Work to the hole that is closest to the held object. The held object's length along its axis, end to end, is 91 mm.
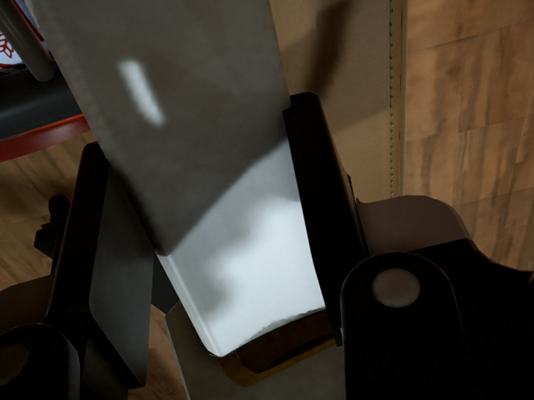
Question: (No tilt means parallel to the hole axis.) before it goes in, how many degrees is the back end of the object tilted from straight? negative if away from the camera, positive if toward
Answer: -8°

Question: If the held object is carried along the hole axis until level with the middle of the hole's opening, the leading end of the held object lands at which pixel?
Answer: (274, 333)

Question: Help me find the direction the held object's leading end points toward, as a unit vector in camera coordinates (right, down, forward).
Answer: [0.20, 0.73, 0.65]

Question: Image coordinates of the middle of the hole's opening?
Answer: (303, 322)

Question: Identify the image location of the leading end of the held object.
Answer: (269, 321)

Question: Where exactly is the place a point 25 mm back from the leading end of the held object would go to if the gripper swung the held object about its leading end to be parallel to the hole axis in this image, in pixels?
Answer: (247, 263)

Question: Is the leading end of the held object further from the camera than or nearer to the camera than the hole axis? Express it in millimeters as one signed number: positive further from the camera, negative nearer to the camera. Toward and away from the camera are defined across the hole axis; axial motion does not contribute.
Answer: -0.1

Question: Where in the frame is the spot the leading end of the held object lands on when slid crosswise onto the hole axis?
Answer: (300, 311)
